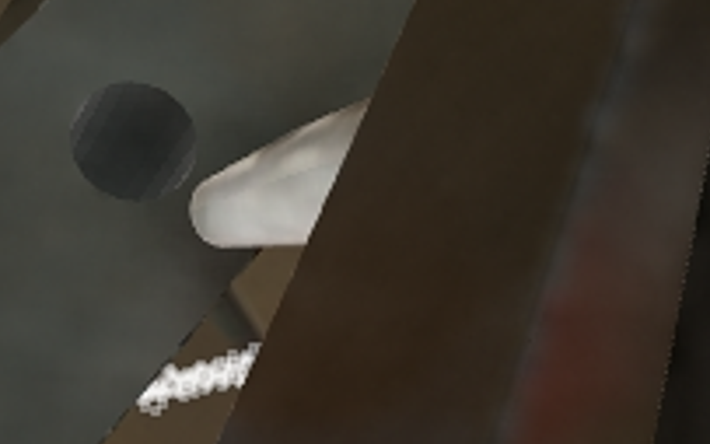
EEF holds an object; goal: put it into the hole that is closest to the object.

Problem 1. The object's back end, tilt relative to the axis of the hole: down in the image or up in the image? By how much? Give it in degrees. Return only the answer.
down, 10°

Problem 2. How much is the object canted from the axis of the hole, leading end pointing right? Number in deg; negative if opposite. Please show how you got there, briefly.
Leading end at [222, 211]
10 mm back along its center line: [281, 194]
If it were straight, that would be at [255, 167]
The difference has a component of 29.7 px right
At about 12.14 px/mm, that's 29.7 / 12.14 = 2.4 mm
Its back end leans asin(2.4 / 10) = 14° that way, so its leading end points left
=> -14

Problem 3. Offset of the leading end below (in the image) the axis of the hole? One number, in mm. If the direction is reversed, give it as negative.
6.0

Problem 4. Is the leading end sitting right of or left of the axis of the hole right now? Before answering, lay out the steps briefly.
Leading end at [222, 211], hole at [134, 140]
Gap along the axis ≈ 2.2 mm
Pushed straight in, it lands at [215, 220]
Its miss has a component of 88.7 px right
Scale that way ≈ 11.61 px/mm
Offset = 88.7 / 11.61 = 7.6 mm
=> right

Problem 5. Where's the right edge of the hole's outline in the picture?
[197, 151]

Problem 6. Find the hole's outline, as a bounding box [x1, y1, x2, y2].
[70, 82, 197, 200]

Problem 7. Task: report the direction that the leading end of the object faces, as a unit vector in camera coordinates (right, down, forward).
[-0.61, 0.26, 0.75]

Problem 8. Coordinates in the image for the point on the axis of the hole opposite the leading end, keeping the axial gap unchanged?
[140, 130]
